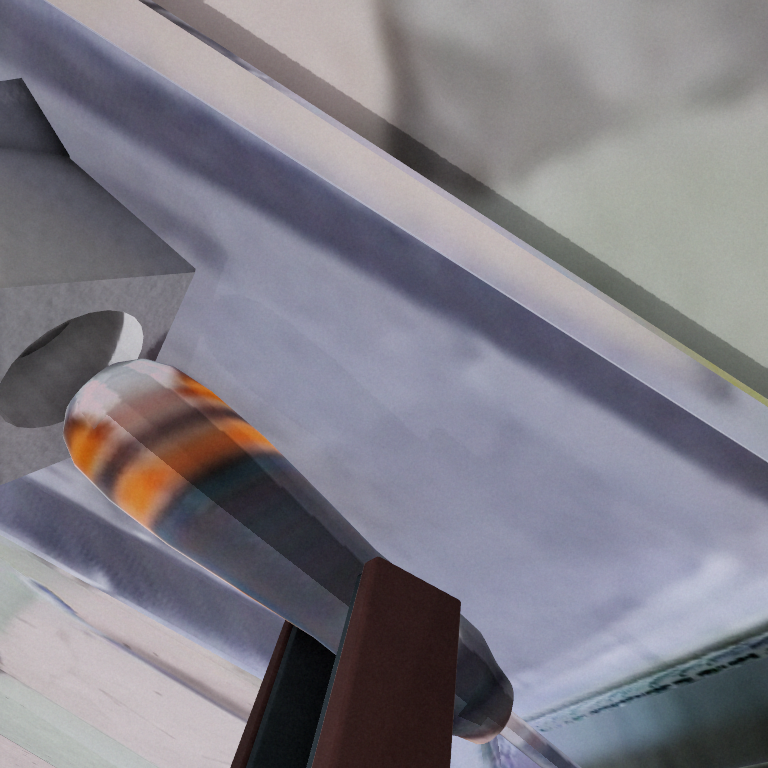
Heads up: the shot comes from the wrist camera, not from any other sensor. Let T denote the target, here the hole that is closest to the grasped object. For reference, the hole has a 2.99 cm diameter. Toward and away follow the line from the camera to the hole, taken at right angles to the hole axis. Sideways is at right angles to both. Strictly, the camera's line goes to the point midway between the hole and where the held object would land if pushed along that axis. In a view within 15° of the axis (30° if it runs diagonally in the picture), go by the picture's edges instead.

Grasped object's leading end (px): [91, 385]
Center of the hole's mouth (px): [77, 370]
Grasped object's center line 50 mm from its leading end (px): [285, 544]
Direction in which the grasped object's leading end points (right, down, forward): [-0.75, -0.66, -0.11]
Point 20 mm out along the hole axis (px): [145, 437]
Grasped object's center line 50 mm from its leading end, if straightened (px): [272, 562]
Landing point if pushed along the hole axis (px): [77, 371]
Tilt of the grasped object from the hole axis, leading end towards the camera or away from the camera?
Towards
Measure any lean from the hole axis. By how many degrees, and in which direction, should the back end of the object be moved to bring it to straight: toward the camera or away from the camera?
15°, toward the camera
